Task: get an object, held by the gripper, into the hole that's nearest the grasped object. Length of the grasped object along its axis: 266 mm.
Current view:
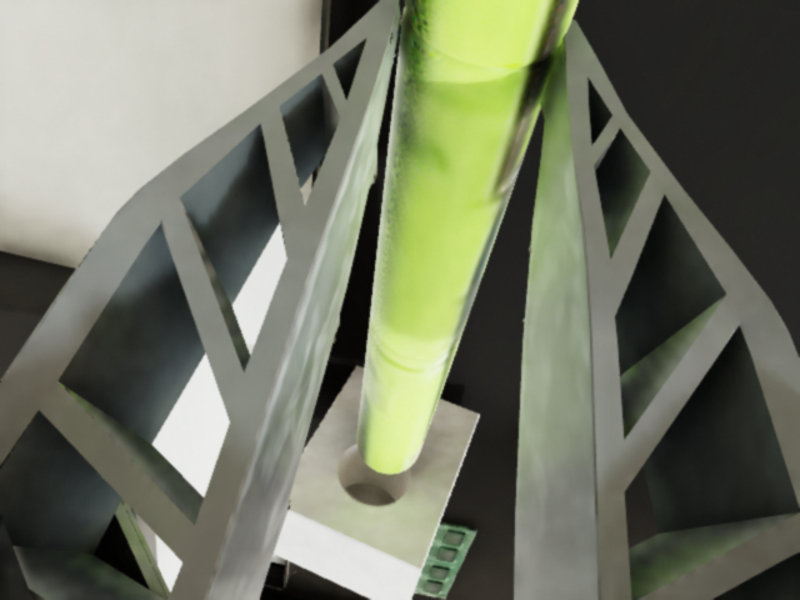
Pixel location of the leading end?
(389, 444)
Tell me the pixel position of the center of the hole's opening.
(374, 472)
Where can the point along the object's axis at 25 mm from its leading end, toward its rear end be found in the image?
(397, 409)
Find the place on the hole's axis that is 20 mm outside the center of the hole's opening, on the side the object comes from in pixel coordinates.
(383, 430)
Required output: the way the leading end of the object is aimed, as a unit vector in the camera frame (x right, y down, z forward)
[-0.10, 0.55, 0.83]
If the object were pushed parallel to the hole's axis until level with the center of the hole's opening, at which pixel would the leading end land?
(386, 456)
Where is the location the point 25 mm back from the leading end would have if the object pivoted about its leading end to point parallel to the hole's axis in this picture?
(402, 388)
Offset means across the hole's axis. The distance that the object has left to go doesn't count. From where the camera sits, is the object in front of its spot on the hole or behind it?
behind
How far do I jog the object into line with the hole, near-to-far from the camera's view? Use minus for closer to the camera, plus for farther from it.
-6 mm
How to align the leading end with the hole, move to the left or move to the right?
left
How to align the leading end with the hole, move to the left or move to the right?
left
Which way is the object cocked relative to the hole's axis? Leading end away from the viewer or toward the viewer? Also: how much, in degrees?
15 degrees away
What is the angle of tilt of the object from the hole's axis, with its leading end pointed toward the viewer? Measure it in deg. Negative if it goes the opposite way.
-15
